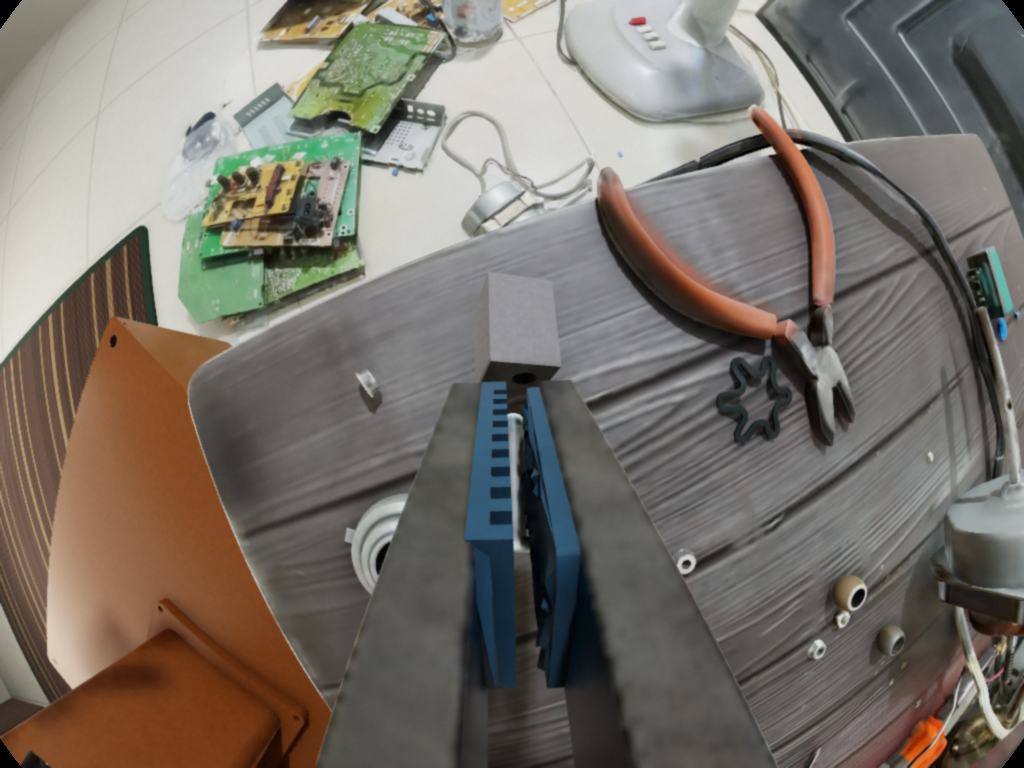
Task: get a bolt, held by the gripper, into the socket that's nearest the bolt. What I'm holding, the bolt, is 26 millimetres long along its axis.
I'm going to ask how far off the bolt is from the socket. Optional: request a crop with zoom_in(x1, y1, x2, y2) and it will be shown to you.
zoom_in(290, 300, 600, 610)
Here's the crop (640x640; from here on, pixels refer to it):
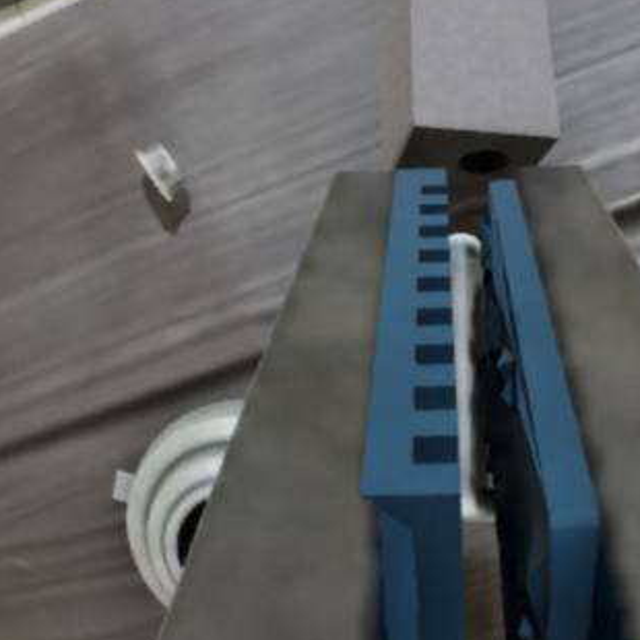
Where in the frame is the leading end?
(459, 239)
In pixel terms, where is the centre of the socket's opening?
(483, 162)
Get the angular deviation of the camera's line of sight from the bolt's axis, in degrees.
69
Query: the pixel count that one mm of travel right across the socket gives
10.9
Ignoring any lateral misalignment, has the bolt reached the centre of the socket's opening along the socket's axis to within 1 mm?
No
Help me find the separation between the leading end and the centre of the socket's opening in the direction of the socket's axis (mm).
6
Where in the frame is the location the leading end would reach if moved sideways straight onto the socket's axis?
(487, 220)
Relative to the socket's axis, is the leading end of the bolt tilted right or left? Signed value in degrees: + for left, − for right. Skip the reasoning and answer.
-1
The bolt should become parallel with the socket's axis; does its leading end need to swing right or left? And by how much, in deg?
1° left
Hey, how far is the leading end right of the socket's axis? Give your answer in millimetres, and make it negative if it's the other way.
-3
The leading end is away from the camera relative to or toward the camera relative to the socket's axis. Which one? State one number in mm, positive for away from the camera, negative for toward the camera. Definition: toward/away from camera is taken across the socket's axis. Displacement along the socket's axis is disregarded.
+5
